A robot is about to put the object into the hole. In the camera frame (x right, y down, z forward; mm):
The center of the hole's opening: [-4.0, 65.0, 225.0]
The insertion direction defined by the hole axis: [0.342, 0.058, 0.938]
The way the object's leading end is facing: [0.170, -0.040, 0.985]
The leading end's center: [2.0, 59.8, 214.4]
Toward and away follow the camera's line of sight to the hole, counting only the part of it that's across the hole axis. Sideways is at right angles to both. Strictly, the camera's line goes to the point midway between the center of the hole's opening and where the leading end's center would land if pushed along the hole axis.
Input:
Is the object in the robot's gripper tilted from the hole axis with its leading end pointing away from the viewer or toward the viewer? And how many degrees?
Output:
away, 5 degrees
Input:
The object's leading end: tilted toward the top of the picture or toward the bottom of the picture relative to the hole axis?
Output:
up
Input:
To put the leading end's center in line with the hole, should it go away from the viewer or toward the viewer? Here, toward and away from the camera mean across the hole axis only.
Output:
away
